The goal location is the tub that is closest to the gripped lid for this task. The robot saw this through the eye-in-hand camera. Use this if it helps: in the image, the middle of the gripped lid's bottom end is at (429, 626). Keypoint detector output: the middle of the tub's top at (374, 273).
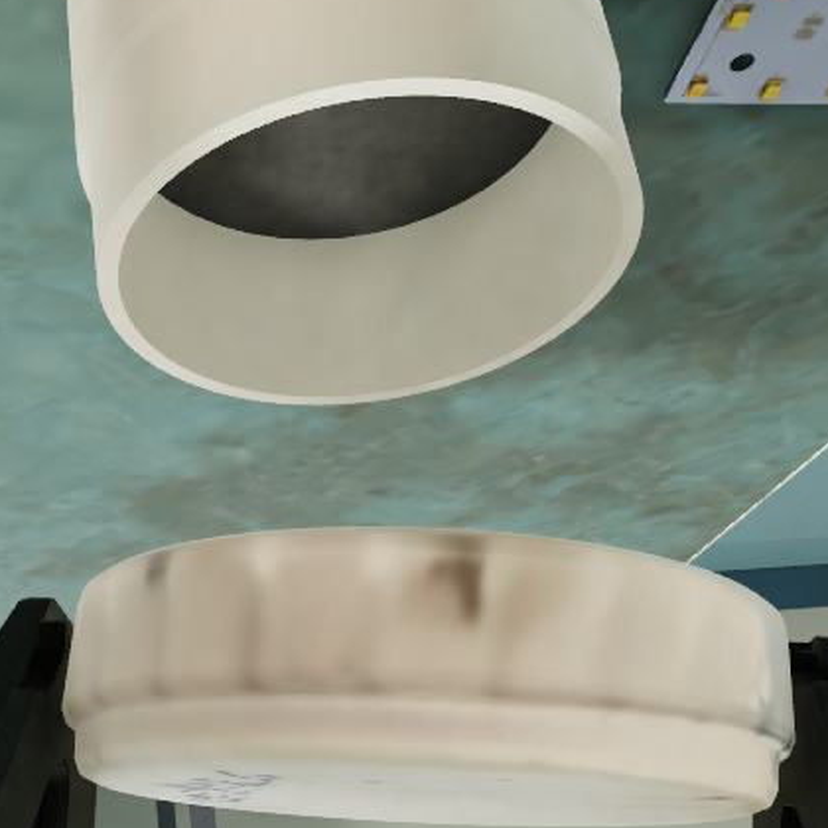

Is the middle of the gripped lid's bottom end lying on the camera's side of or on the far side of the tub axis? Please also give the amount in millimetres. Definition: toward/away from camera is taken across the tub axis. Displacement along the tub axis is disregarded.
5.1 mm to the far side
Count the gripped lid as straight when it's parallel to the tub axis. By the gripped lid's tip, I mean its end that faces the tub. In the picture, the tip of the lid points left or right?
right
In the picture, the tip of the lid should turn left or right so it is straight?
left
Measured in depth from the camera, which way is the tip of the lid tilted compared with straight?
Toward the camera
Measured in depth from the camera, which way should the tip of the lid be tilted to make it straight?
Away from the camera
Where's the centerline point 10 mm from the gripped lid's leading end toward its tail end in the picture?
(425, 735)
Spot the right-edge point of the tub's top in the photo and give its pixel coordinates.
(644, 226)
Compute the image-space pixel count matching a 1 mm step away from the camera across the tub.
5.7
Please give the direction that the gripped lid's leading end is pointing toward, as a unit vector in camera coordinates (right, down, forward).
[0.05, -0.96, 0.29]
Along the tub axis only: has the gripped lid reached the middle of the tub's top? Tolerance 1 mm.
no
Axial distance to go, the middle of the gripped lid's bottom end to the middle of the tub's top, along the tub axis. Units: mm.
34.9 mm
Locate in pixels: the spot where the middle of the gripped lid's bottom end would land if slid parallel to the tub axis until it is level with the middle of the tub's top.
(374, 302)
